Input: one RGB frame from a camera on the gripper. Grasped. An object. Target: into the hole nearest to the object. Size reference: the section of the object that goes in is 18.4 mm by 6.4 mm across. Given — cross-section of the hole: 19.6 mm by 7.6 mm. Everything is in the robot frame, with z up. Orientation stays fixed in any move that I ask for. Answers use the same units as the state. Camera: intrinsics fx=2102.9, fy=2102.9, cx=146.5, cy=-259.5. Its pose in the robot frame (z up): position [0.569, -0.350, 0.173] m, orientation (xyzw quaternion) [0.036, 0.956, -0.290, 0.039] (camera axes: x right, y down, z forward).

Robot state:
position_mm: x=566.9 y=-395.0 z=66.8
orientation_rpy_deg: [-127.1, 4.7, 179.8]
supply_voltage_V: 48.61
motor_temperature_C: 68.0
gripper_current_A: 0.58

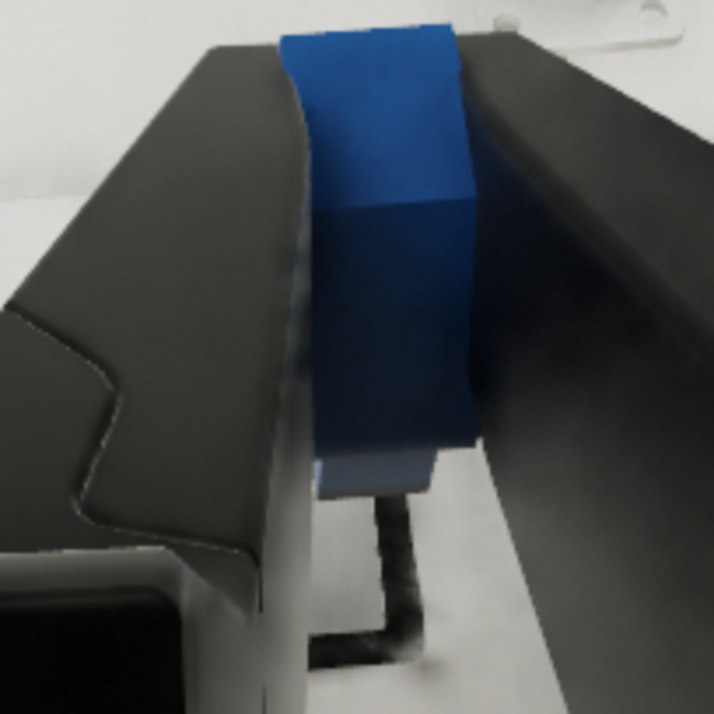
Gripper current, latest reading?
0.58 A
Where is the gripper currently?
x=566.9 y=-395.0 z=66.8
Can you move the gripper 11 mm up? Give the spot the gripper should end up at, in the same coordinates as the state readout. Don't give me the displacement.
x=566.9 y=-395.0 z=77.8
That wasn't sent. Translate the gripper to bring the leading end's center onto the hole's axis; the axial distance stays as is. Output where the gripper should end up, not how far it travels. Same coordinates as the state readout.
x=569.6 y=-395.4 z=66.8
